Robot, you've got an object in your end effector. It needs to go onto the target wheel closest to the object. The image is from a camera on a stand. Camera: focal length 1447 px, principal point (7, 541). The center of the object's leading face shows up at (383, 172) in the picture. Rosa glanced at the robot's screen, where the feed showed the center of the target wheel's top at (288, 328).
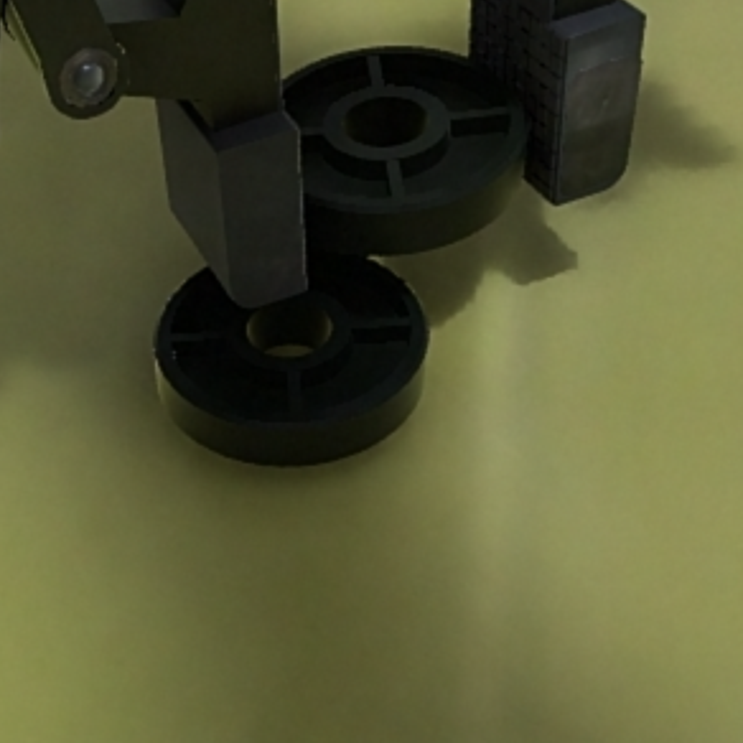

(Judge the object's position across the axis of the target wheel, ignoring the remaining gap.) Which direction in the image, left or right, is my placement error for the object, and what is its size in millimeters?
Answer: Right, 8.8 mm
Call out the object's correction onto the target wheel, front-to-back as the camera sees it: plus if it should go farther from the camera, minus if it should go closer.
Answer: -16.6 mm
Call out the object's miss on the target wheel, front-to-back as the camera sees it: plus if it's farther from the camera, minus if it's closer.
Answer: +16.6 mm
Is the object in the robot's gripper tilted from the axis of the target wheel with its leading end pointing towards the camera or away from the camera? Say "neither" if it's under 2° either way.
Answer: neither
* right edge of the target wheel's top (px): (431, 327)
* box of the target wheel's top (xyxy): [152, 239, 430, 426]
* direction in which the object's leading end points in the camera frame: [0.17, 0.62, 0.76]
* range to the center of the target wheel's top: 14.7 cm
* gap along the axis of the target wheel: 5.9 mm
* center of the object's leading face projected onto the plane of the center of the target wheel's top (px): (380, 219)
